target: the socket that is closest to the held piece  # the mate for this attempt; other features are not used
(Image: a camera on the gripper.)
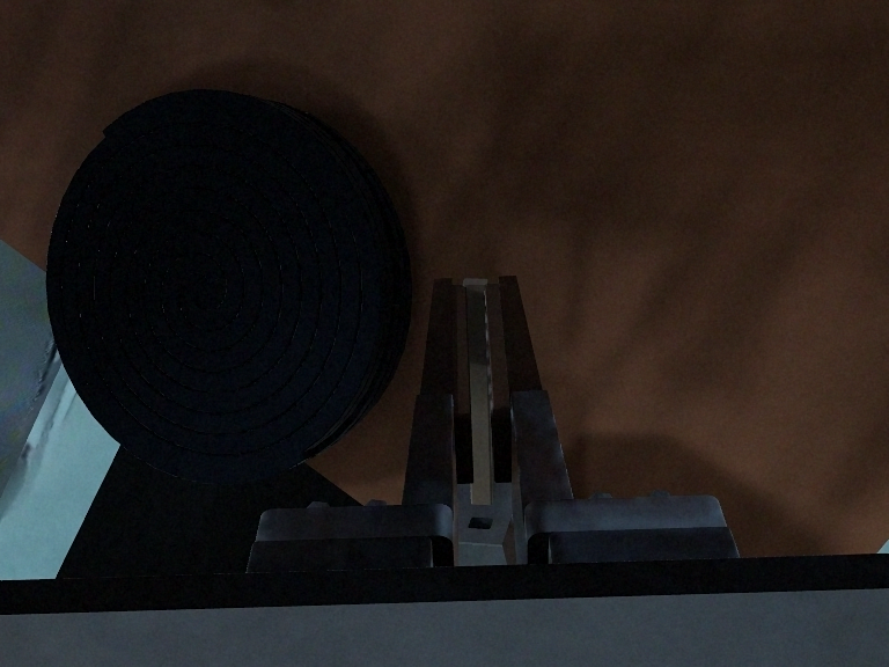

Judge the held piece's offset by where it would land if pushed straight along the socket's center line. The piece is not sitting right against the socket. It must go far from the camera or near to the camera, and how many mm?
Far from the camera, by 2 mm.
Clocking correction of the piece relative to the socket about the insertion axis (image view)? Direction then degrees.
CW 10 deg
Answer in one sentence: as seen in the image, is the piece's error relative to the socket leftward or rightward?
Its error is rightward.
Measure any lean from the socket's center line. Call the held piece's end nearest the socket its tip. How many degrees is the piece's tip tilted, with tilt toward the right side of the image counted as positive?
-10°
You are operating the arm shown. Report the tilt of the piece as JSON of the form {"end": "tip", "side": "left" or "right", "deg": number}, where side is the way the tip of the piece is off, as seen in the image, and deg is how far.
{"end": "tip", "side": "left", "deg": 10}
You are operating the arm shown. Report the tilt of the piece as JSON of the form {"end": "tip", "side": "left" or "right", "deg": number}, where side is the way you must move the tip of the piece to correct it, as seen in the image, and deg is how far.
{"end": "tip", "side": "right", "deg": 10}
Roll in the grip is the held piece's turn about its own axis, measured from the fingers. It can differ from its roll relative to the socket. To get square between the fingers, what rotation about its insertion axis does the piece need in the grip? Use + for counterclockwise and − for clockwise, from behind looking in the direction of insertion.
8°
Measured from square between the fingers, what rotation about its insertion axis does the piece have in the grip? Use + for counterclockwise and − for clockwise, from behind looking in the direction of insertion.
-8°
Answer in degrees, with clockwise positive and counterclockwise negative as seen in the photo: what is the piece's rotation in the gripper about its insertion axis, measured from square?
+8°
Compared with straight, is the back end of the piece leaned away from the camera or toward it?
Away from the camera
